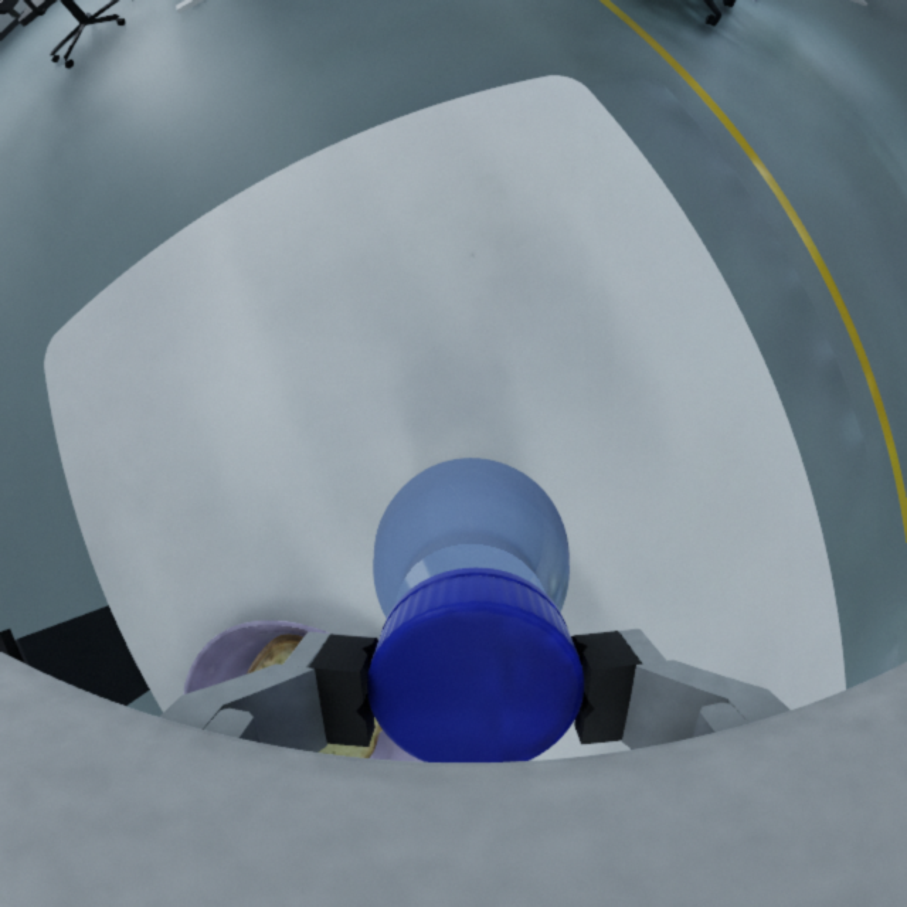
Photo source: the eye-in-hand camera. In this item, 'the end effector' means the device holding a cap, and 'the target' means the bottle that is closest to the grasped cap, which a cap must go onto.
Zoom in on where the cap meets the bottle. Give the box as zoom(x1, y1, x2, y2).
zoom(330, 470, 660, 800)
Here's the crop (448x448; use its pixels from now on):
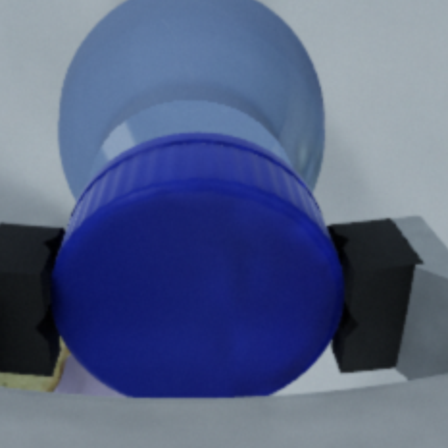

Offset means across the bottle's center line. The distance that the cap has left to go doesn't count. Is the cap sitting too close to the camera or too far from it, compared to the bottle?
Too far

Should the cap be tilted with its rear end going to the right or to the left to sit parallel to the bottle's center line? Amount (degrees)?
right, 1°

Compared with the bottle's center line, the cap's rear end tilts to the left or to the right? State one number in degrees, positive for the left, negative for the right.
1

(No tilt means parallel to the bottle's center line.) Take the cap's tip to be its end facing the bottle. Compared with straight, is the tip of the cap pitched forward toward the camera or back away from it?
The tip is pitched forward toward the camera.

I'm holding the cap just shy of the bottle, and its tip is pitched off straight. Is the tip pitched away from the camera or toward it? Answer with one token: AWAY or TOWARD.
TOWARD
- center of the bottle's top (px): (194, 201)
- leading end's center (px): (196, 249)
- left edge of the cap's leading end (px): (69, 250)
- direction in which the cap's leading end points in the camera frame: [0.04, -0.06, 1.00]
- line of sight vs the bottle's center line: 19°
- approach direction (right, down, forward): [0.03, 0.03, 1.00]
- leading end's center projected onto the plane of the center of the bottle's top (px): (195, 239)
